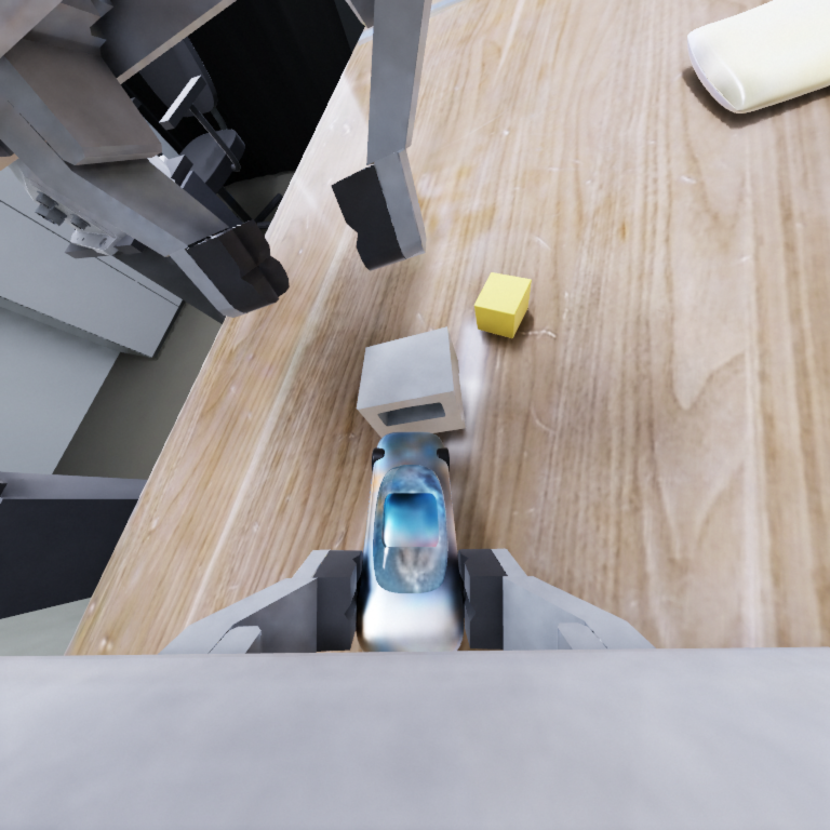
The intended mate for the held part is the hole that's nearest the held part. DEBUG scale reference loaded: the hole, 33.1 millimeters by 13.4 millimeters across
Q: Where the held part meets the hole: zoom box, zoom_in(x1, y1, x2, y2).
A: zoom_in(270, 360, 620, 710)
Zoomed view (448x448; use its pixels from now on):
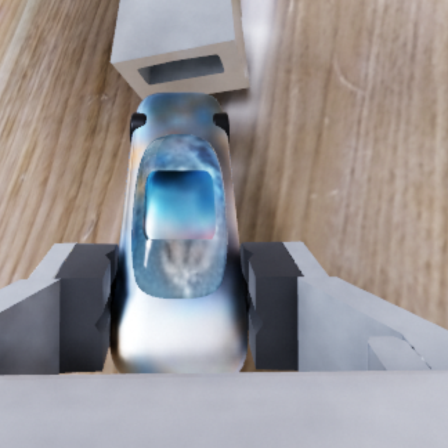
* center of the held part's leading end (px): (179, 92)
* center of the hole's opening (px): (180, 70)
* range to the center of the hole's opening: 13.4 cm
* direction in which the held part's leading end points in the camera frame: [-0.01, -0.73, 0.69]
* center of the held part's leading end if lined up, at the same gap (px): (180, 98)
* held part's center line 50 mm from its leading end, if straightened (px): (177, 248)
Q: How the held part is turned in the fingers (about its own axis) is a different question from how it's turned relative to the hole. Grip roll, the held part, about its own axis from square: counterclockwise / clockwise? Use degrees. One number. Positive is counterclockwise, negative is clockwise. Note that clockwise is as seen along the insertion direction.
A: 0
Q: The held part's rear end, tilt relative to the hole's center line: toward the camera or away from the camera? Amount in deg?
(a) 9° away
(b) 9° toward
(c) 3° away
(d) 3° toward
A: b
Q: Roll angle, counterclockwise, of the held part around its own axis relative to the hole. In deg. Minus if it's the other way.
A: -18
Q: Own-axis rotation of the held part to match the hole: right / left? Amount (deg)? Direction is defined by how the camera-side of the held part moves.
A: left, 18°
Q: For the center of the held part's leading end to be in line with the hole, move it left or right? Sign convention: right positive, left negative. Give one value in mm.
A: 0.2
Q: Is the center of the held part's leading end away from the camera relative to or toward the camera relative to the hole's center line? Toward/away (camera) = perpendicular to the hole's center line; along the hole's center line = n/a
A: toward
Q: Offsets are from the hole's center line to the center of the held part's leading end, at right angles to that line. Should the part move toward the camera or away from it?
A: away
